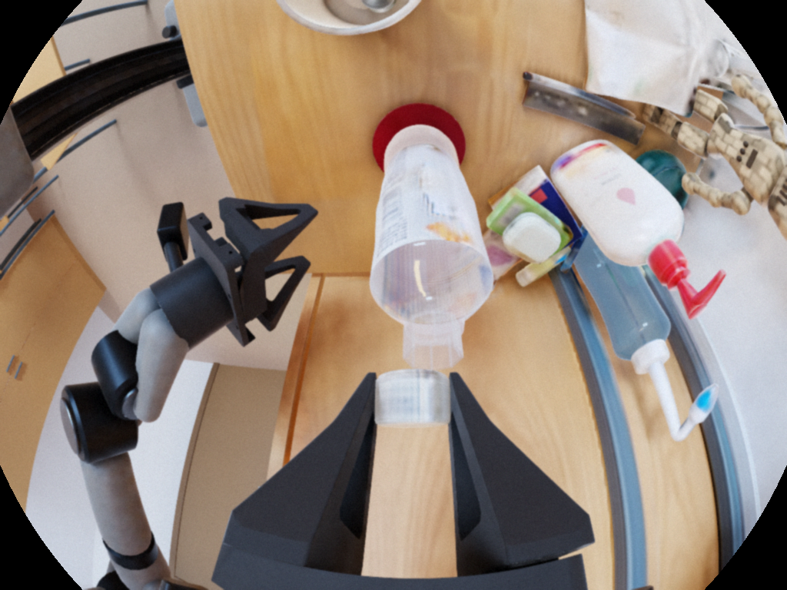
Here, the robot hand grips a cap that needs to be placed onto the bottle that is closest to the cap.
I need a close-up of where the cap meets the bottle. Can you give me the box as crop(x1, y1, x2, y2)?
crop(330, 290, 490, 450)
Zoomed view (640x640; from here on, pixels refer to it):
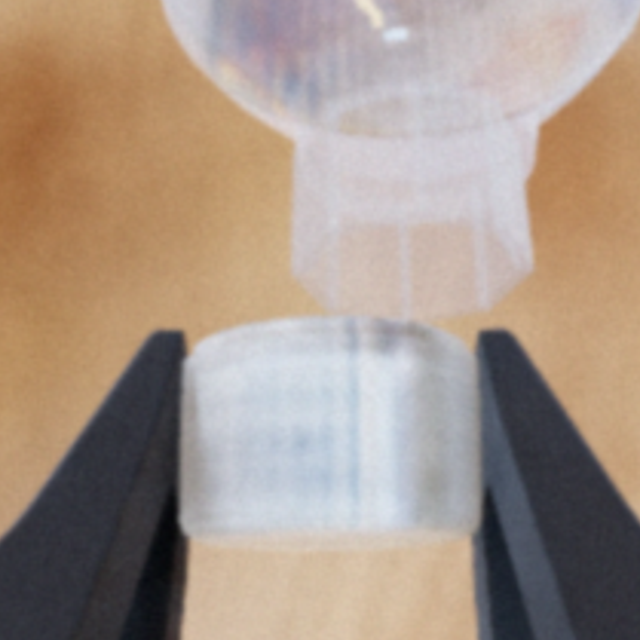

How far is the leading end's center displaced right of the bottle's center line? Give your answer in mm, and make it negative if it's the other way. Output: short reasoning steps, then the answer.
Leading end at (330, 349), bottle at (413, 273)
Gap along the axis ≈ 6.5 mm
Pushed straight on, it lands at (330, 291)
Its miss has a component of 83.0 px left
Scale that way ≈ 9.95 px/mm
Offset = 83.0 / 9.95 = 8.3 mm
=> -8.3

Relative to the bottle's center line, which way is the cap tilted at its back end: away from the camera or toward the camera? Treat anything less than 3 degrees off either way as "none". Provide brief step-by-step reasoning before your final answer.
If it were straight, the cap would be seen about 65° from end-on
It's seen about 76° from end-on
Its back end leans 76 - 65 = 11° away from the camera, so its leading end points toward the camera
=> Away

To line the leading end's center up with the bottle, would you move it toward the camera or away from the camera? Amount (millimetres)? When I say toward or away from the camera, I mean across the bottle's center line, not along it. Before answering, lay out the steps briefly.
Leading end at (330, 349), bottle at (413, 273)
Gap along the axis ≈ 6.5 mm
Pushed straight on, it lands at (330, 291)
Its miss has a component of 15.5 px away from the camera
Scale that way ≈ 4.62 px/mm
Offset = 15.5 / 4.62 = 3.4 mm
=> 3.4 mm toward

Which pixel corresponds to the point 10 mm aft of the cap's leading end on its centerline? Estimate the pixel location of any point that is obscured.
(330, 447)

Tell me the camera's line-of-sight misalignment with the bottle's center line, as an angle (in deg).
62

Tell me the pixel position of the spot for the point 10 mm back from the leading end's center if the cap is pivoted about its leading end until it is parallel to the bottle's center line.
(329, 443)
